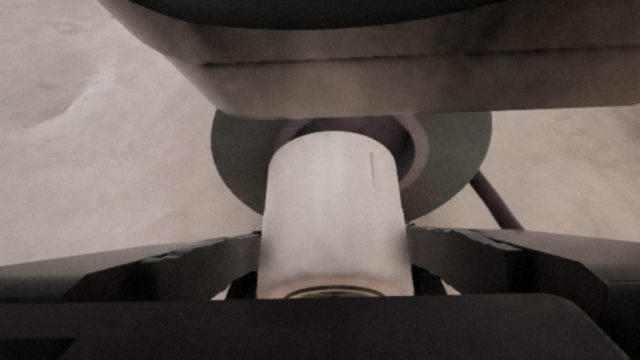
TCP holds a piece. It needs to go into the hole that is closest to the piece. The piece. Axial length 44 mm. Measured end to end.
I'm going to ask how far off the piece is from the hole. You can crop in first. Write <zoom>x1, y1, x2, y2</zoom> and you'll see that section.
<zoom>200, 20, 510, 330</zoom>
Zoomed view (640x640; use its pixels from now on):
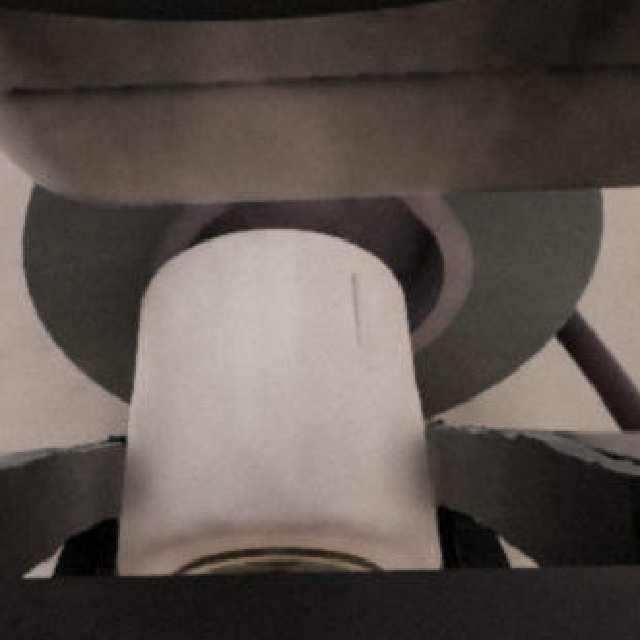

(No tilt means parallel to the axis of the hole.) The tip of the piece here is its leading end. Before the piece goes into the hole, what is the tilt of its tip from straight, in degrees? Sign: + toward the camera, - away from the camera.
+7°
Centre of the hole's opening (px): x=309, y=290
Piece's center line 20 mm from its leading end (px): x=274, y=422
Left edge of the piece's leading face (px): x=144, y=317
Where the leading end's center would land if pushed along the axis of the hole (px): x=271, y=291
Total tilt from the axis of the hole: 8°
